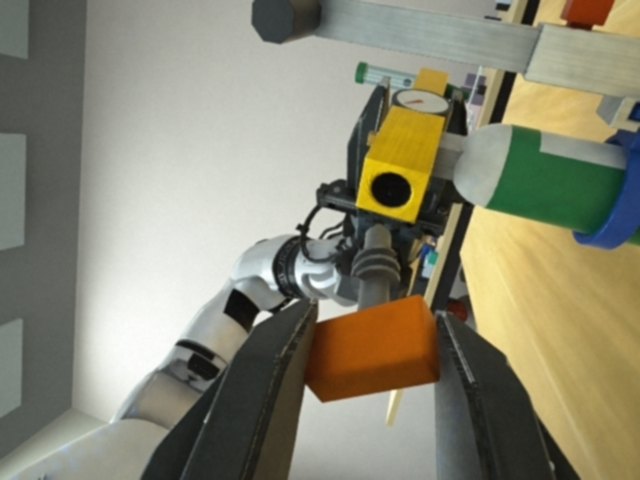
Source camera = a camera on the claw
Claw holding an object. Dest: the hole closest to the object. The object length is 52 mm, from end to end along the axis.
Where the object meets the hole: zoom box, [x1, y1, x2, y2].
[250, 160, 440, 350]
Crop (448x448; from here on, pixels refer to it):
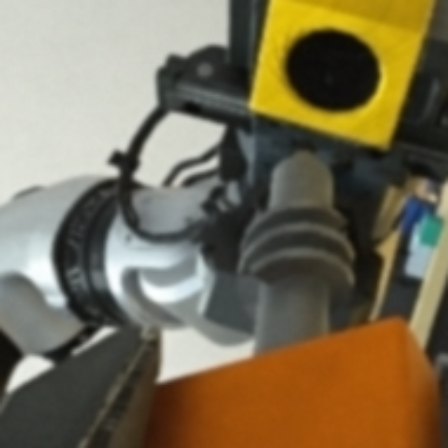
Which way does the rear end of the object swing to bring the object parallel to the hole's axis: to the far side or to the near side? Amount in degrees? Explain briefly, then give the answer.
If it were straight, the object would be seen about 40° from end-on
It's seen about 35° from end-on
Its rear end leans 40 - 35 = 5° to the near side, so its leading end points to the far side
Answer: Far side, 5°
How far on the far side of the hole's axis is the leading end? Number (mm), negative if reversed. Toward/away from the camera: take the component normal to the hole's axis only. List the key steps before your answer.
Leading end at [303, 159], hole at [331, 73]
Gap along the axis ≈ 15.6 mm
Pushed straight in, it lands at [328, 89]
Its miss has a component of 15.4 px to the far side
Scale that way ≈ 6.2 px/mm
Offset = 15.4 / 6.2 = 2.5 mm
Answer: 2.5
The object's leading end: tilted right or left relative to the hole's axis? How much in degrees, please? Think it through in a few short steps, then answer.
Leading end at [303, 159]
30 mm back along its center line: [291, 331]
If it were straight, that would be at [241, 338]
The difference has a component of 44.5 px right
At about 10.14 px/mm, that's 44.5 / 10.14 = 4.4 mm
Its rear end leans asin(4.4 / 30) = 8° that way, so its leading end points left
Answer: Left, 8°
